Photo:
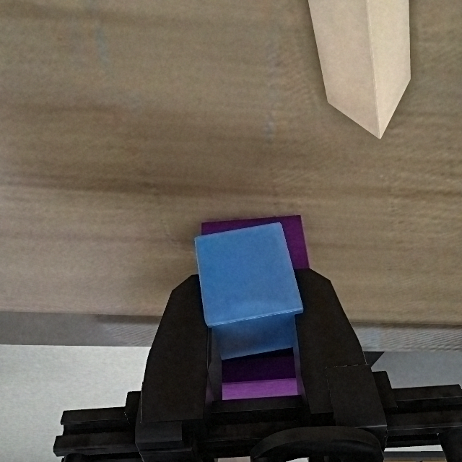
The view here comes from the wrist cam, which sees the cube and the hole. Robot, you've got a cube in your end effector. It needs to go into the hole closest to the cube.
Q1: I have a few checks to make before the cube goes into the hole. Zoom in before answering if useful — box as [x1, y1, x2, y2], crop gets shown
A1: [160, 242, 380, 462]
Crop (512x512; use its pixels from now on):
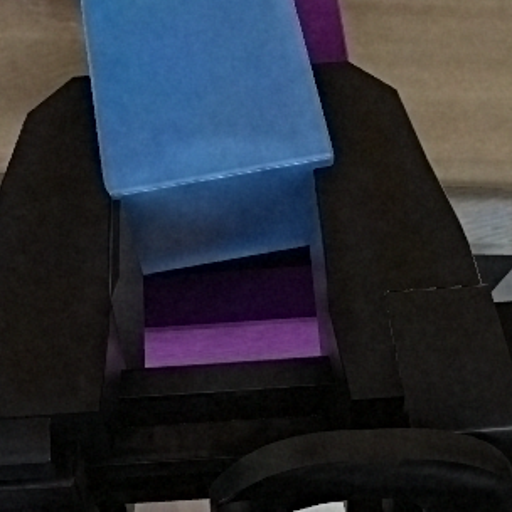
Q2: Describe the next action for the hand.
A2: Tilt the cube's tail end 4.1 degrees away from the camera, pivoting on its leading end. Twist it 5.9 degrees clockwise, as seen from its tail end. Shift the cube 2.8 mm right and 3.6 mm away from the camera. Then slide it straight in.
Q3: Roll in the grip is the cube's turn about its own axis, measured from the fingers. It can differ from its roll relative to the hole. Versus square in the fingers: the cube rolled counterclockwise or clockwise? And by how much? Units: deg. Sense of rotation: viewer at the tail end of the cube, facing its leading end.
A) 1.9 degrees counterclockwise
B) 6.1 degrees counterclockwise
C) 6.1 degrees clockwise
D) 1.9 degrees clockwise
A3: B
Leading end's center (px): [211, 162]
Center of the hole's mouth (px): [231, 176]
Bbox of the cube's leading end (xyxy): [107, 58, 327, 278]
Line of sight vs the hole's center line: 27.7 degrees
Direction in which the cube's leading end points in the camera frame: [0.09, 0.56, 0.82]
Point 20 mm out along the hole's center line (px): [227, 109]
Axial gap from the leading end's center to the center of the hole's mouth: 11.6 mm
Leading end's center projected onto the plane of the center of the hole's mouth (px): [214, 198]
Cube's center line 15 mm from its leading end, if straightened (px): [206, 108]
